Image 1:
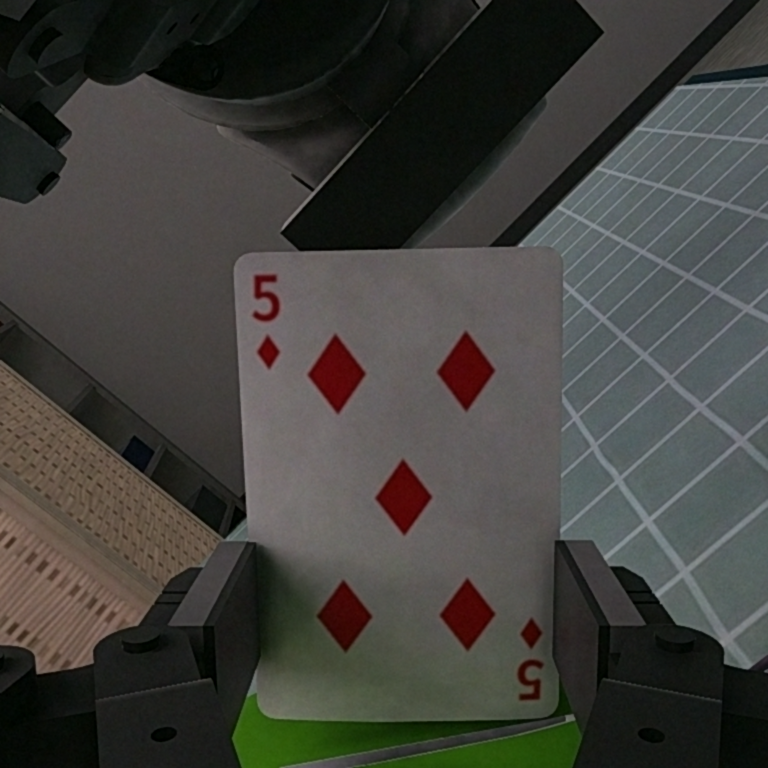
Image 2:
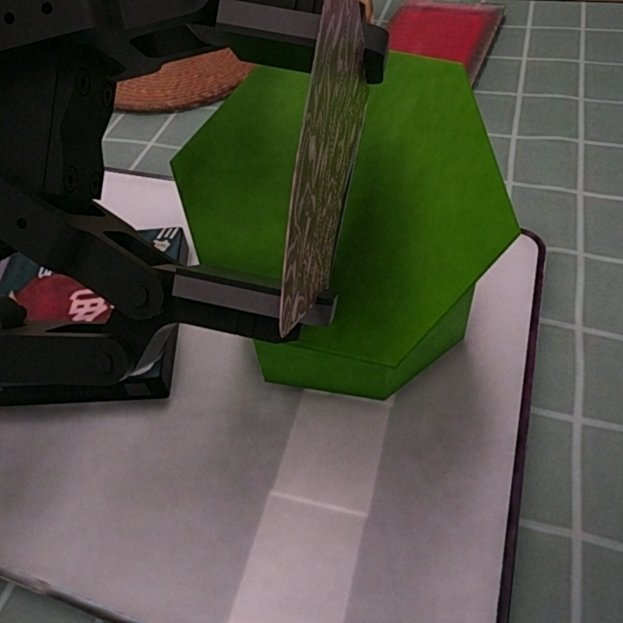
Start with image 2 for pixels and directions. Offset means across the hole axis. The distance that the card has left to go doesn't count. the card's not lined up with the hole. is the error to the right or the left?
to the right
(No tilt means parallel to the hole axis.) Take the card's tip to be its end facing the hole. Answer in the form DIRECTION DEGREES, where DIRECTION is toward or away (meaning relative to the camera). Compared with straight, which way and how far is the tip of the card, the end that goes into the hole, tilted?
away 10
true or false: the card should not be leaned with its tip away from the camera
true
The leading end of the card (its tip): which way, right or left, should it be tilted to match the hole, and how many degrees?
Left, 3°
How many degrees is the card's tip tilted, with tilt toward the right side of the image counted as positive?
3°
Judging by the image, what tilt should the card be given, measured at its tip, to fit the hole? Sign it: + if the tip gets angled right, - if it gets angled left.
-3°
